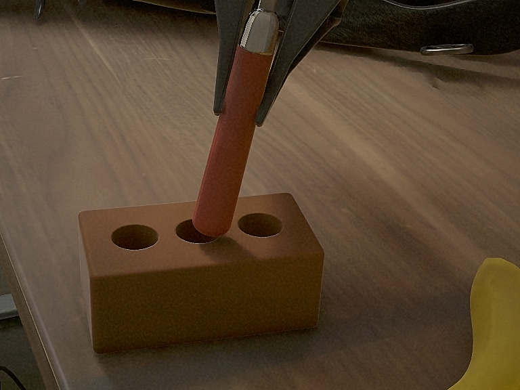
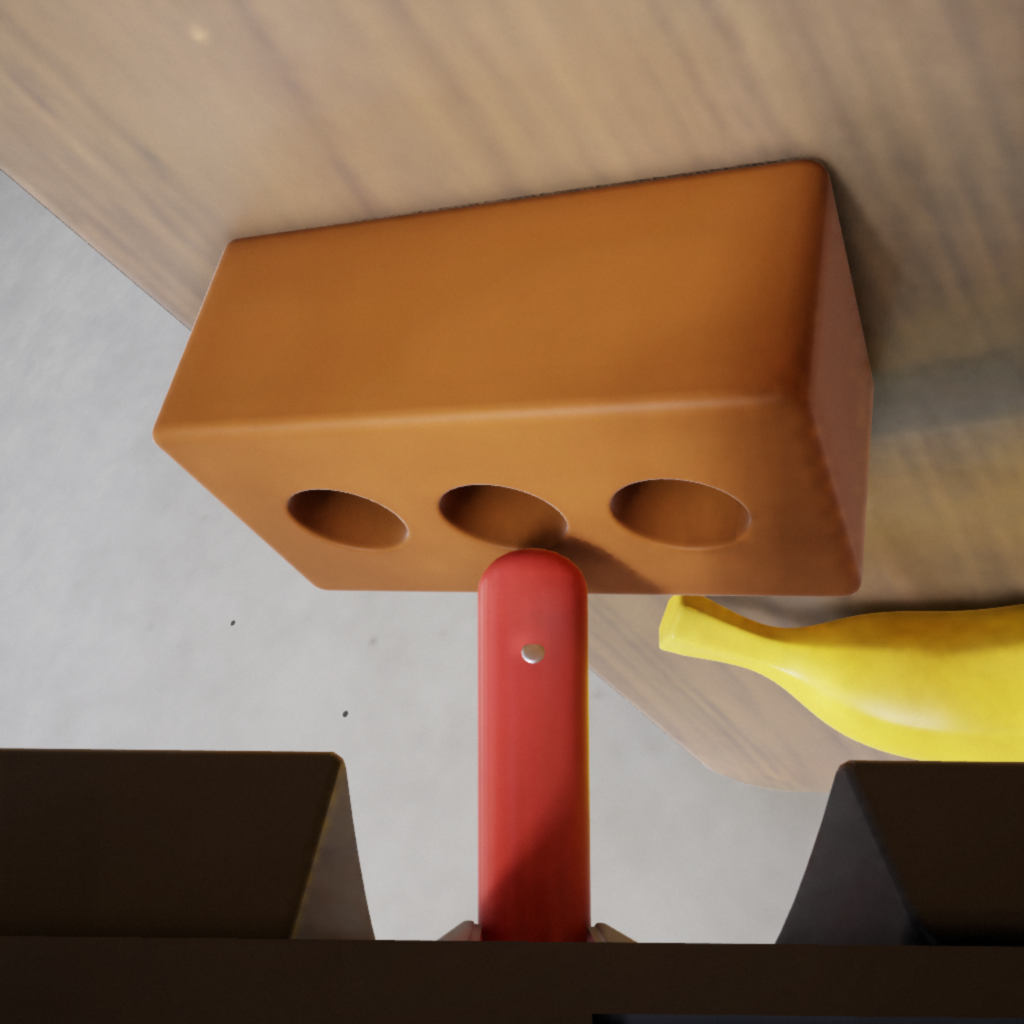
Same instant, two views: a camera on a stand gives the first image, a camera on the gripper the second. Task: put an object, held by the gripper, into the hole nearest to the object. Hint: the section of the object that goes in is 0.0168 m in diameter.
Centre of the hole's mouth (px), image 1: (198, 230)
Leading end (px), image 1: (209, 231)
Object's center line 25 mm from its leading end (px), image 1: (221, 182)
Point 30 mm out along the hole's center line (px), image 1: (201, 170)
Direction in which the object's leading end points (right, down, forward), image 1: [-0.24, 0.83, 0.50]
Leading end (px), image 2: (532, 557)
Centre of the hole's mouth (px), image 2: (503, 518)
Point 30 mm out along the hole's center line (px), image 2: (464, 703)
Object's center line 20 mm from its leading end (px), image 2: (532, 679)
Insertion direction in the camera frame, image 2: [0.18, -0.87, 0.46]
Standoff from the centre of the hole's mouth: 0.0034 m
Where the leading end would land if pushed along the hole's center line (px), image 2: (536, 538)
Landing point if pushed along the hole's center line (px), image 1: (208, 238)

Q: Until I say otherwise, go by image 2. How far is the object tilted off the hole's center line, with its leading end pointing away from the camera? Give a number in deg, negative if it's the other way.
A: 1

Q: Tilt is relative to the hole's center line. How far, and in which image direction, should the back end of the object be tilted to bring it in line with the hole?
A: 10° to the left

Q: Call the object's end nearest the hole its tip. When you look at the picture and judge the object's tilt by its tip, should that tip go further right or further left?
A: The tip should go further right.

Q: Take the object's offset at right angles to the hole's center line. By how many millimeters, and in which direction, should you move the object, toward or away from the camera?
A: 4.4 mm toward the camera

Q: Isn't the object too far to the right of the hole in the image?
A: Yes

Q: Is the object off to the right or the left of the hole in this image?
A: The right
